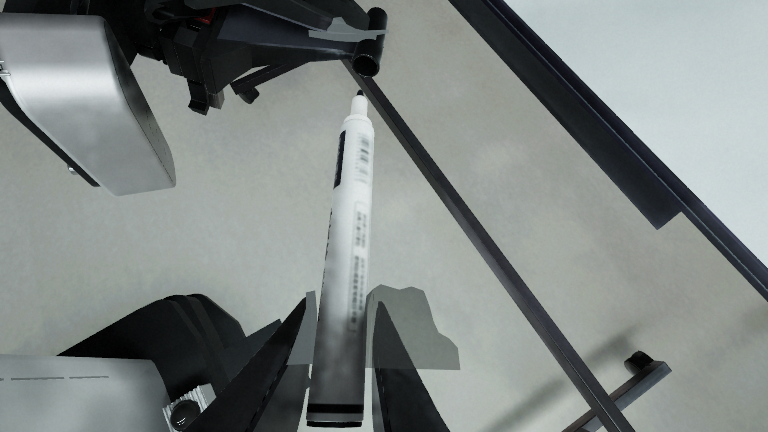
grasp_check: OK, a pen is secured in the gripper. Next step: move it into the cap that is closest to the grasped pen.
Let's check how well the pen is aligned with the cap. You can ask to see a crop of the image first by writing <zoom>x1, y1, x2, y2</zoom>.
<zoom>310, 40, 440, 170</zoom>
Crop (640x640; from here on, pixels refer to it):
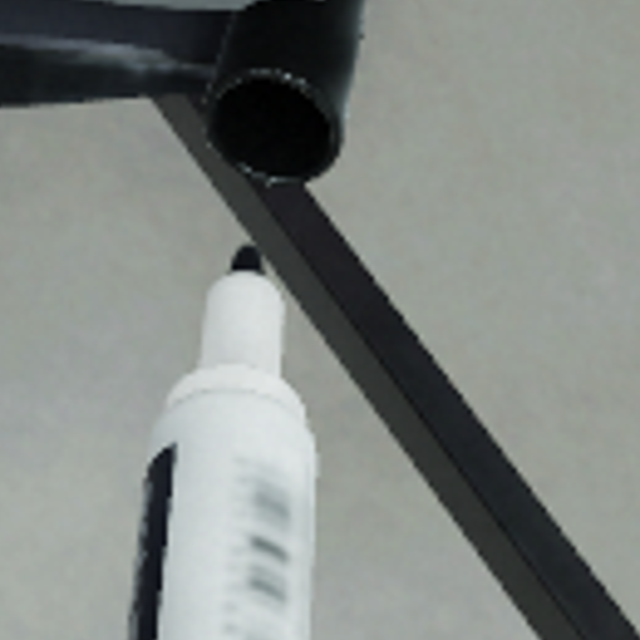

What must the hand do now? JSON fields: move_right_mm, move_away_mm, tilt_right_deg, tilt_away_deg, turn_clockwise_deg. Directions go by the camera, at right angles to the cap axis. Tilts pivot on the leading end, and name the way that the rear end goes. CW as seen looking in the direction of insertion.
{"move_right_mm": -0.5, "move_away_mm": -1.8, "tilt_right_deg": -6, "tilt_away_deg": 8, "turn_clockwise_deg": 0}
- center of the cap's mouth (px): (271, 131)
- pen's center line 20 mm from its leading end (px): (237, 395)
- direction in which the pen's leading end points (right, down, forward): [0.02, -0.87, 0.50]
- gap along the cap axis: 13.6 mm
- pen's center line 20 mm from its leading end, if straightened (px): (210, 410)
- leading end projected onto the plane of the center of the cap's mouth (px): (273, 146)
